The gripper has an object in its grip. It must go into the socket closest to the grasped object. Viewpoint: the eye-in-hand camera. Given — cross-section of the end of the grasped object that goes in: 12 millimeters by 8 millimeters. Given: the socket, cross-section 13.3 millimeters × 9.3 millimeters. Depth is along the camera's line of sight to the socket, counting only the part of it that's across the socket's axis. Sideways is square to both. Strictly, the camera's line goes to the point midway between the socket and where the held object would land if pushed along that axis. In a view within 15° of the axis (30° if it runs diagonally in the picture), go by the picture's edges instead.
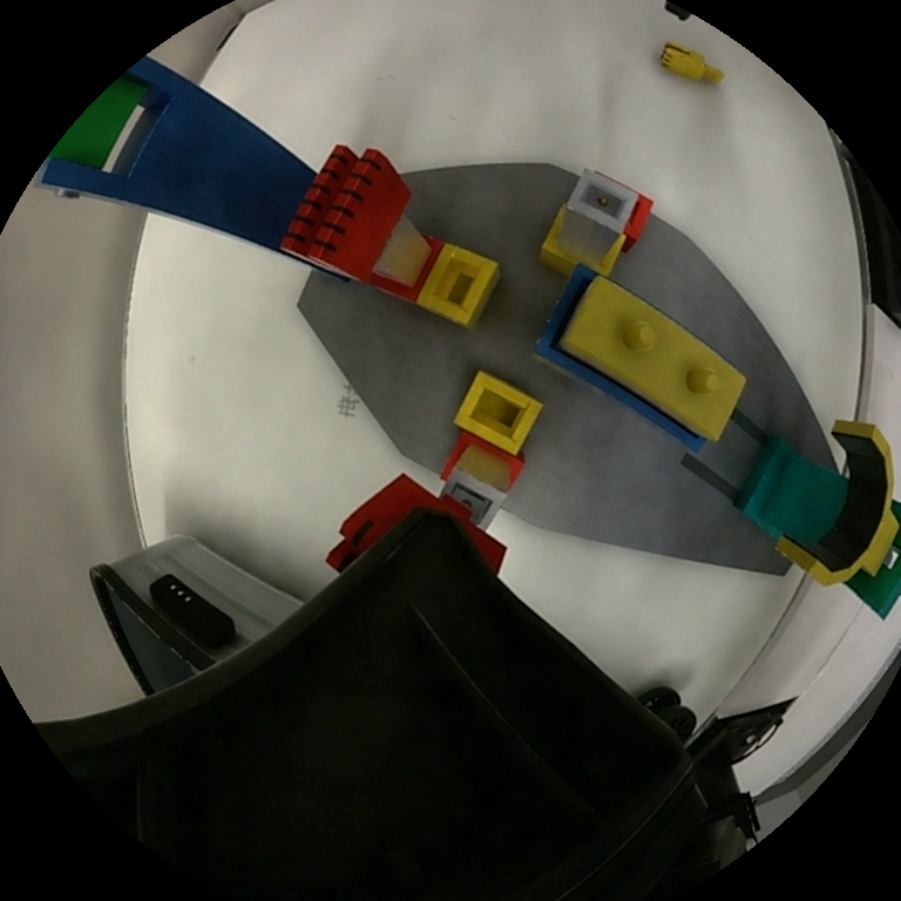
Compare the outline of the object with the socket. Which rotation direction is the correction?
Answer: Counterclockwise
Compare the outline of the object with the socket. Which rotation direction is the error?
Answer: Clockwise
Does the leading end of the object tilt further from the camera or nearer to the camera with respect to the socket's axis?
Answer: nearer
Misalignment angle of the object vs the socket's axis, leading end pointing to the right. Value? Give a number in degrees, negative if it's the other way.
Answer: +5
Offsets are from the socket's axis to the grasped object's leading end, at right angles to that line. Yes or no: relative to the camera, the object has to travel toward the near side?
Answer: Yes
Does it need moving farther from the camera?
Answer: No.
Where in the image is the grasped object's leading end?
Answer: (457, 505)
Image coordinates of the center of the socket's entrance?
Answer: (468, 504)
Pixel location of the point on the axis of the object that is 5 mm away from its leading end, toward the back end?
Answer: (453, 511)
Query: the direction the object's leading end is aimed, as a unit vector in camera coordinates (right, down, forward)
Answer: [0.31, -0.28, 0.91]
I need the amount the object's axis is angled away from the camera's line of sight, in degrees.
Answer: 31
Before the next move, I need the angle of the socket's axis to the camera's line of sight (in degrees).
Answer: 23
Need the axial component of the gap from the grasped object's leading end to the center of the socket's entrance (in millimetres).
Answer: 1.3
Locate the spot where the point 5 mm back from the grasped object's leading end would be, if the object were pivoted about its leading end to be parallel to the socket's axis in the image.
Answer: (455, 510)
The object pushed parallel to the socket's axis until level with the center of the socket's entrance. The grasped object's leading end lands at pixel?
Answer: (458, 504)
